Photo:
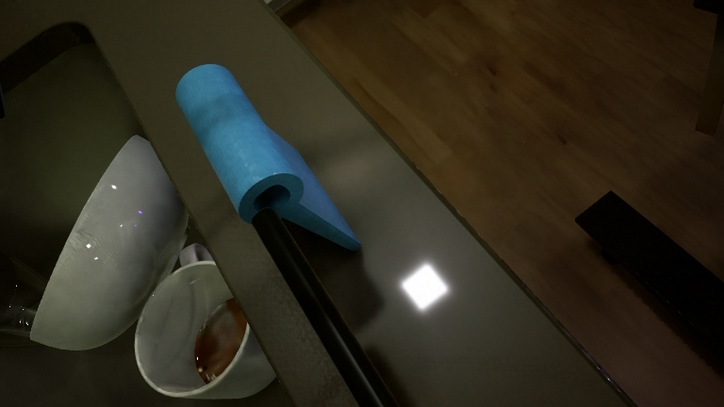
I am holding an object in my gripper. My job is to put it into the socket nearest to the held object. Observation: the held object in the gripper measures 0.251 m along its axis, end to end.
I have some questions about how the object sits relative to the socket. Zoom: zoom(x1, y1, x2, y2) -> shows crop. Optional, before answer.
zoom(180, 160, 330, 310)
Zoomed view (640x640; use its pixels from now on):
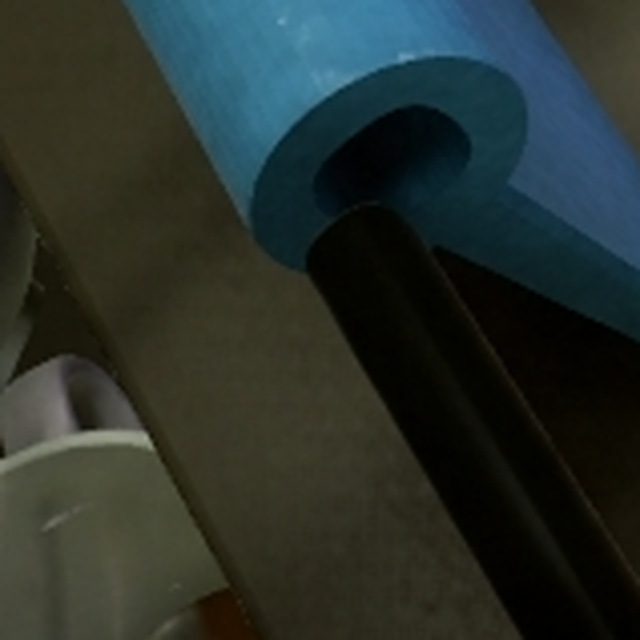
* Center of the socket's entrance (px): (392, 169)
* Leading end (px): (353, 238)
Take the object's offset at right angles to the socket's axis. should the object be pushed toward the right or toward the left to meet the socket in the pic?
toward the right
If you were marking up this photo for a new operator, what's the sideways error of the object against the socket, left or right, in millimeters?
Left, 4.9 mm
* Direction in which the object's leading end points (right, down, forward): [-0.50, -0.64, 0.59]
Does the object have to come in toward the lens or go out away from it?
out
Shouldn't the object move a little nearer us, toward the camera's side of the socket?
No
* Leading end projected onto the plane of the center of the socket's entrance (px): (306, 155)
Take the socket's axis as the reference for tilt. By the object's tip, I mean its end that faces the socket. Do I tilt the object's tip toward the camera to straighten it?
Yes.
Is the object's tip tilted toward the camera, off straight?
No.
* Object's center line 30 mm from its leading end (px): (541, 546)
